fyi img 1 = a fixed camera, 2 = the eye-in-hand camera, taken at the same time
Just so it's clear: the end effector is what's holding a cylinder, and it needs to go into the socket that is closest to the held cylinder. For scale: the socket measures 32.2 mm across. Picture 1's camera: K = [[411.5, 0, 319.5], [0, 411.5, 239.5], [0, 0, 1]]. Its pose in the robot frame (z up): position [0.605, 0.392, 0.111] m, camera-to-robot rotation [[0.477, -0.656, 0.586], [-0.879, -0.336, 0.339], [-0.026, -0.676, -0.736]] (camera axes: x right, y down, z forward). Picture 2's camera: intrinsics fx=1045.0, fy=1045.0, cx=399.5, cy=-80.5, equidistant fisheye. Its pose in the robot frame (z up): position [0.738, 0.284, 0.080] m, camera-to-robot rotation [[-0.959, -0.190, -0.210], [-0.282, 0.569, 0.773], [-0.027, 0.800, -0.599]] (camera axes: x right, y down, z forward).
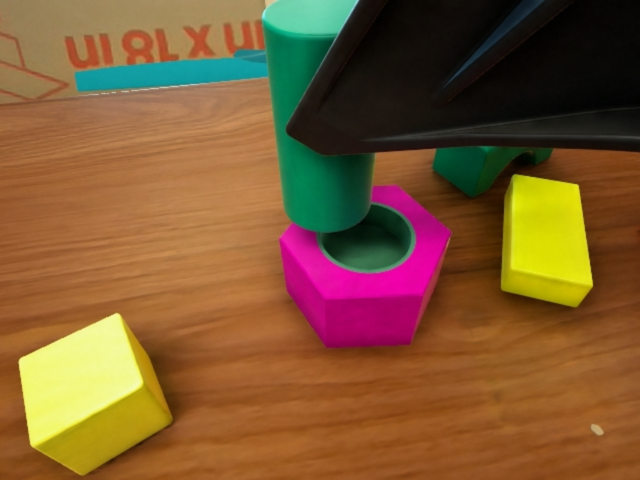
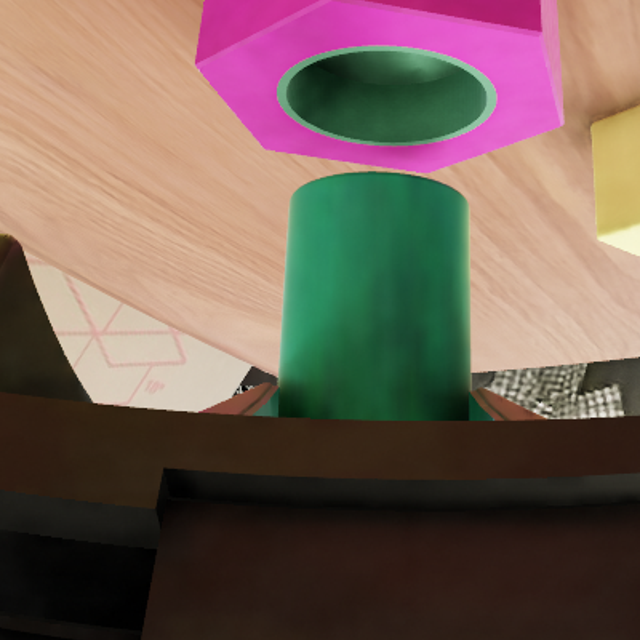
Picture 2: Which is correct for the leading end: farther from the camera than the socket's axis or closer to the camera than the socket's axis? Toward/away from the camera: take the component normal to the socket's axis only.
farther

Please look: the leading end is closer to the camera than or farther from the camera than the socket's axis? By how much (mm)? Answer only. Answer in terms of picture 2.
farther, 14.1 mm

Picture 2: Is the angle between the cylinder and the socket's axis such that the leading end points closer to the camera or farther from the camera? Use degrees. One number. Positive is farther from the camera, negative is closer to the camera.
0
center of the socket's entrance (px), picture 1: [365, 234]
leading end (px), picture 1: [326, 202]
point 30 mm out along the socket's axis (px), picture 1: [371, 166]
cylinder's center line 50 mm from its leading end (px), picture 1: [322, 55]
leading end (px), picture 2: [379, 203]
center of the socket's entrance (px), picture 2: [386, 100]
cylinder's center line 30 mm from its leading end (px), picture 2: [373, 379]
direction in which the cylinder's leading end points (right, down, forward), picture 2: [0.02, -0.81, 0.59]
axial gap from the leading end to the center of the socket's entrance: 12.2 mm
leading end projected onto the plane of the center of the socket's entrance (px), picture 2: [382, 137]
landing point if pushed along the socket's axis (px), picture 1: [327, 227]

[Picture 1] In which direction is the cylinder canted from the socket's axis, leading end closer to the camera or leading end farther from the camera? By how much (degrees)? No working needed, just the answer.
0°

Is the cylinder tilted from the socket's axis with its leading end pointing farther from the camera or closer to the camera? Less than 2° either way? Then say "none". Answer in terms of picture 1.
none
